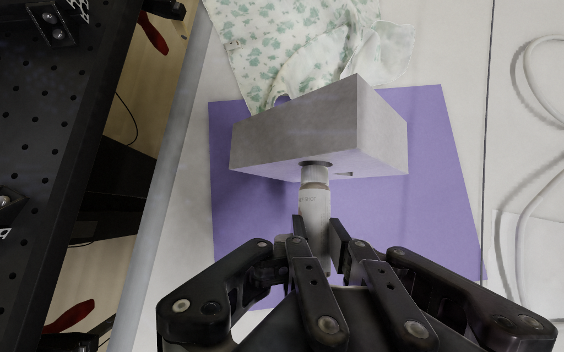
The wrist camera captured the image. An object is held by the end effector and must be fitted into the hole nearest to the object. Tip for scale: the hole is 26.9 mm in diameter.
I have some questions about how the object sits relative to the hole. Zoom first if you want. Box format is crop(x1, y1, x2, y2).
crop(230, 120, 380, 270)
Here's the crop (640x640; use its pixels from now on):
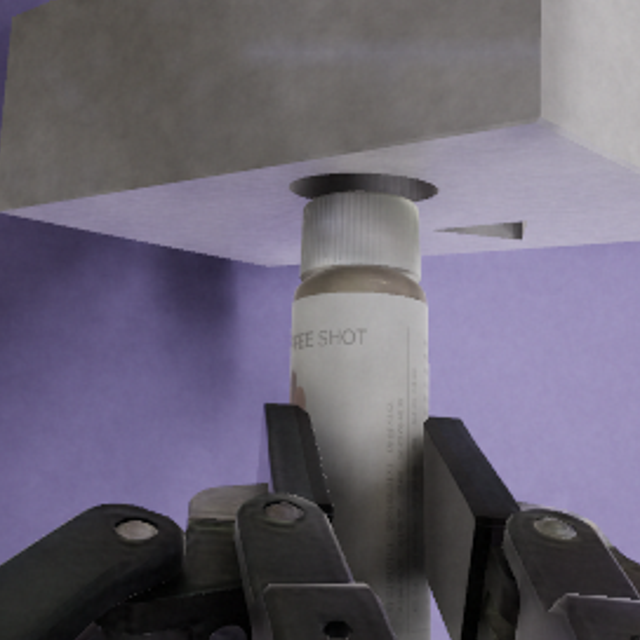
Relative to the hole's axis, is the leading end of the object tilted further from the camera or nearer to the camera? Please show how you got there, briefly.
If it were straight, the object would be seen about 79° from end-on
It's seen about 72° from end-on
Its back end leans 79 - 72 = 7° nearer to the camera, so its leading end points further from the camera
=> Further
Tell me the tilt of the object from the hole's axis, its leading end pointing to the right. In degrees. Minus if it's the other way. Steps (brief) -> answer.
Leading end at (360, 207)
50 mm back along its center line: (357, 487)
If it were straight, that would be at (350, 486)
The difference has a component of 7.1 px to the right
At about 5.88 px/mm, that's 7.1 / 5.88 = 1.2 mm
Its back end leans asin(1.2 / 50) = 1° that way, so its leading end points to the left
=> -1
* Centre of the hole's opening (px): (362, 190)
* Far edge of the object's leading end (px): (360, 224)
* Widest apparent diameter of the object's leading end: 116 px
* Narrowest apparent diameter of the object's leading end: 35 px
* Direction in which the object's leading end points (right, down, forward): [0.05, -0.96, 0.28]
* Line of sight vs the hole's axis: 78 degrees
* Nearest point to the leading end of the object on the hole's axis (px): (362, 204)
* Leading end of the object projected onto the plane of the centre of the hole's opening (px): (360, 193)
